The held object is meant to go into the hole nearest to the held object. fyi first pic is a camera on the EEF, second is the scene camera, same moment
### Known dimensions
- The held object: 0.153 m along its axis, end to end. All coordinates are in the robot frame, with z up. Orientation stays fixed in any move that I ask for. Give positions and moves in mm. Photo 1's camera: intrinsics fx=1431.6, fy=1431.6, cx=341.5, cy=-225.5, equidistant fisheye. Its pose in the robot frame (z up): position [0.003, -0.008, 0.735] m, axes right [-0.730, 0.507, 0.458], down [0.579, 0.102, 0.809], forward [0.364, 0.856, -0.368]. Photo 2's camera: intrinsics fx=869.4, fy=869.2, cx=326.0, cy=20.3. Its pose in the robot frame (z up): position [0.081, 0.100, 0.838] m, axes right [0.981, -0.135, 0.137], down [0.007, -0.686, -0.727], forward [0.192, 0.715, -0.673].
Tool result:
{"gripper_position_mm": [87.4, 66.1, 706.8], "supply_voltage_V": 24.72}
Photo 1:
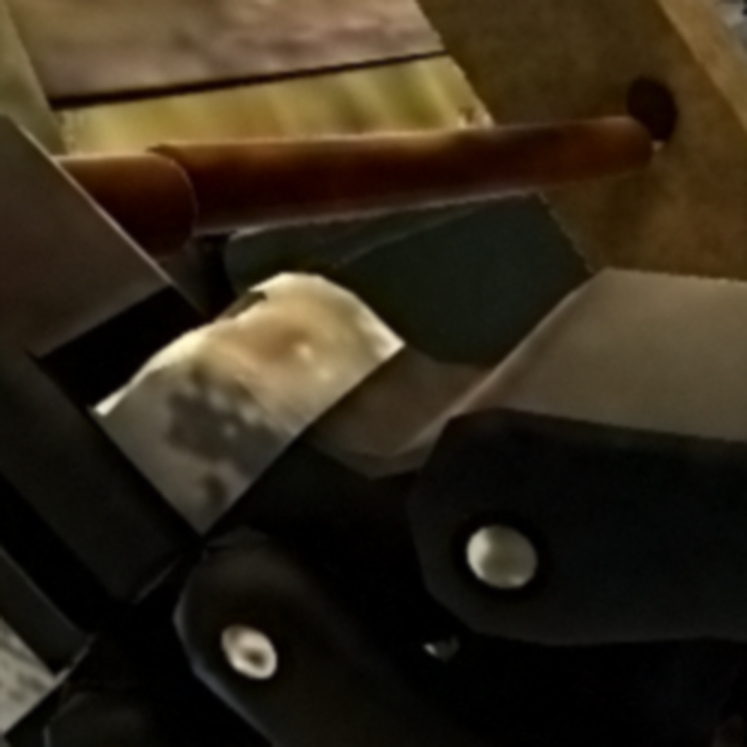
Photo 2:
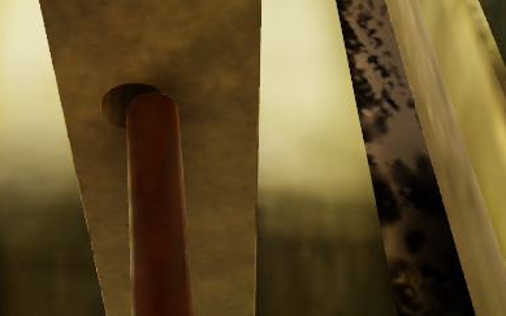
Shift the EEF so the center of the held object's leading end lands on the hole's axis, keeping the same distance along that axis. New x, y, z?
[84.4, 66.1, 702.7]
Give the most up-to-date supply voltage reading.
24.72 V
